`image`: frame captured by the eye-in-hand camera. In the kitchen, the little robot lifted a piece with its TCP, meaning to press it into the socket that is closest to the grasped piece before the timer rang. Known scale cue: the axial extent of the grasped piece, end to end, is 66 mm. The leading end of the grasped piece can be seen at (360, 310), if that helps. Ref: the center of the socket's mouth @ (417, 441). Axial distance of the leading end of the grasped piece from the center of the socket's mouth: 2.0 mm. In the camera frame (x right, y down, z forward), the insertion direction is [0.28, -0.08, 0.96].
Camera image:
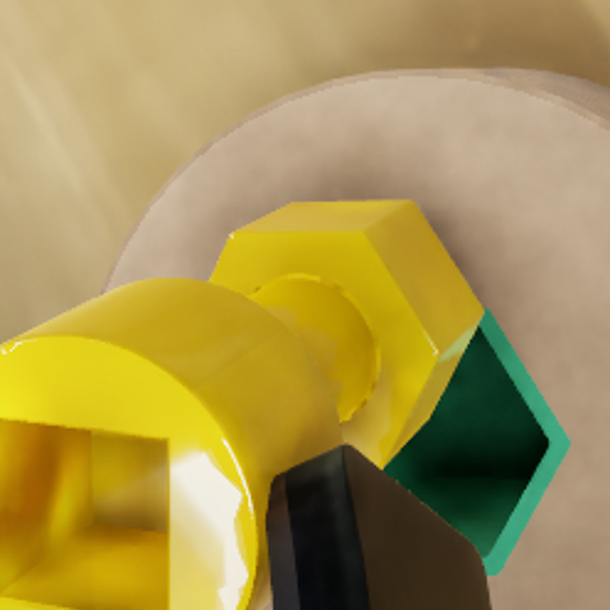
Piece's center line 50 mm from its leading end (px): (173, 454)
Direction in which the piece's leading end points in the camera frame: [0.33, -0.17, 0.93]
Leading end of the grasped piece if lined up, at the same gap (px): (412, 445)
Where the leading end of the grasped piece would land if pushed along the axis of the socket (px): (365, 307)
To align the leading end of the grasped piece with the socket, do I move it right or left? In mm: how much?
Right, 6.1 mm
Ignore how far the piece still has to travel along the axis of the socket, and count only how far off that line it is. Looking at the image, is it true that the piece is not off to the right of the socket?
Yes
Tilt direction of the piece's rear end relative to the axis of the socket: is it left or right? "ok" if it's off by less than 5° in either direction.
ok
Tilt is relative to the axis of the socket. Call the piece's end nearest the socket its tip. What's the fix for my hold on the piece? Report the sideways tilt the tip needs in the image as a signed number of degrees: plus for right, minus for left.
-3°
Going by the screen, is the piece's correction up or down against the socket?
The correction is down on the screen.
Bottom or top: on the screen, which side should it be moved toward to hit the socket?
bottom
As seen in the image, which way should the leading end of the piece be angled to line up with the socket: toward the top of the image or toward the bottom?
bottom
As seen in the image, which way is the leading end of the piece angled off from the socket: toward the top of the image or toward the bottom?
top
